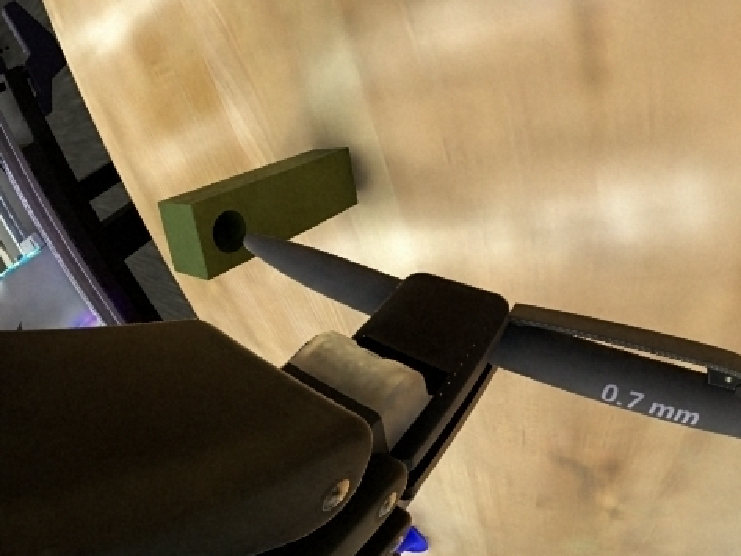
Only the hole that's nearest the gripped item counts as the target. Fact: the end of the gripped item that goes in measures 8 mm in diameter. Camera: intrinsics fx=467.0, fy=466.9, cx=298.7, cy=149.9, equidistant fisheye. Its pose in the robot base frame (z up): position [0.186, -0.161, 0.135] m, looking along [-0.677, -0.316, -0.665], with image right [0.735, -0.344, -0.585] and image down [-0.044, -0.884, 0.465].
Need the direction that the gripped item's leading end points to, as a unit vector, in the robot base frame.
[-0.98, 0.16, -0.10]
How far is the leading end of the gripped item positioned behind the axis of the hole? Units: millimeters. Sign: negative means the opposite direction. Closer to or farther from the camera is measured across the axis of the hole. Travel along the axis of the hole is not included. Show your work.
Leading end at [248, 240], hole at [230, 231]
Gap along the axis ≈ 12.5 mm
Pushed straight in, it lands at [220, 236]
Its miss has a component of 8.9 px toward the viewer
Scale that way ≈ 2.6 px/mm
Offset = 8.9 / 2.6 = 3.4 mm
Answer: -3.4
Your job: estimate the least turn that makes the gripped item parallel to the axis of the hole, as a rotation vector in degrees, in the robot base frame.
[0, 6, 9]
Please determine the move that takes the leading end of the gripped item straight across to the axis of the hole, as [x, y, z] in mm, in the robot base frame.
[0.0, -1.0, -3.7]
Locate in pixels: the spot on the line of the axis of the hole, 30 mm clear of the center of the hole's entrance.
[303, 241]
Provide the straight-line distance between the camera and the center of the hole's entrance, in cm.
14.2 cm
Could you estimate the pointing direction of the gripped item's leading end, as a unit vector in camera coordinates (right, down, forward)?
[-0.72, -0.14, 0.68]
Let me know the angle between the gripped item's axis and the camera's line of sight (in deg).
44
